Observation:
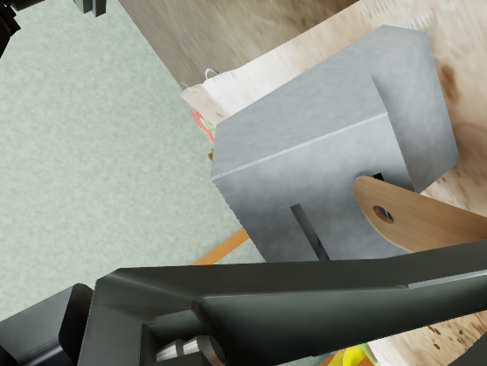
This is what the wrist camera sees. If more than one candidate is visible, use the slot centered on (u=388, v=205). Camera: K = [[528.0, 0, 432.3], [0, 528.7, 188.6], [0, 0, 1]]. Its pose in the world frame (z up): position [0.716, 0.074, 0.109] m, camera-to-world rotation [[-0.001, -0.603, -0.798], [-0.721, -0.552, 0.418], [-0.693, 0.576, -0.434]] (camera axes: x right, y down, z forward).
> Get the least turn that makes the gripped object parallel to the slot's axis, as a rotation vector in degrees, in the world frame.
[-25, -13, -8]
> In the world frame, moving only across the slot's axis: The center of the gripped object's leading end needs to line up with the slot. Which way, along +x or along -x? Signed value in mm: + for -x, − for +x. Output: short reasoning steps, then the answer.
Move right ≈ 7.7 mm, along [0.09, -0.47, -0.88]
Move farther from the camera ≈ 6.0 mm, along [-0.95, -0.30, 0.06]
x: 7.7 × 0.09 + 6.0 × -0.95 = -5.0 mm
=> 5.0
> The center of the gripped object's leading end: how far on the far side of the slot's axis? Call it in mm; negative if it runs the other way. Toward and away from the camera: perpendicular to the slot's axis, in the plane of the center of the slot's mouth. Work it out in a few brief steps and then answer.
Leading end at (359, 202), slot at (388, 205)
Gap along the axis ≈ 2.4 mm
Pushed straight in, it lands at (358, 197)
Its miss has a component of 16.1 px closer to the camera
Scale that way ≈ 2.69 px/mm
Offset = 16.1 / 2.69 = 6.0 mm
=> -6.0
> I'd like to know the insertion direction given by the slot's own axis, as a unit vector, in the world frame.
[-0.30, 0.83, -0.47]
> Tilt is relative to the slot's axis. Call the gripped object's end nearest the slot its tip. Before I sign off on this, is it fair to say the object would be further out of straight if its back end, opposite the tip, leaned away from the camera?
No
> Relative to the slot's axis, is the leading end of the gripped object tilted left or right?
Left
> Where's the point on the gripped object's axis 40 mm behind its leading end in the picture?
(450, 241)
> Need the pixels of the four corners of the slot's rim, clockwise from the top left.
(370, 176), (380, 172), (404, 231), (395, 234)
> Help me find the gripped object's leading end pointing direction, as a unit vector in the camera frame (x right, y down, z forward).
[-0.63, -0.21, 0.75]
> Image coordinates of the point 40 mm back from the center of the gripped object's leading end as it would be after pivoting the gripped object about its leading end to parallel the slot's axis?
(388, 302)
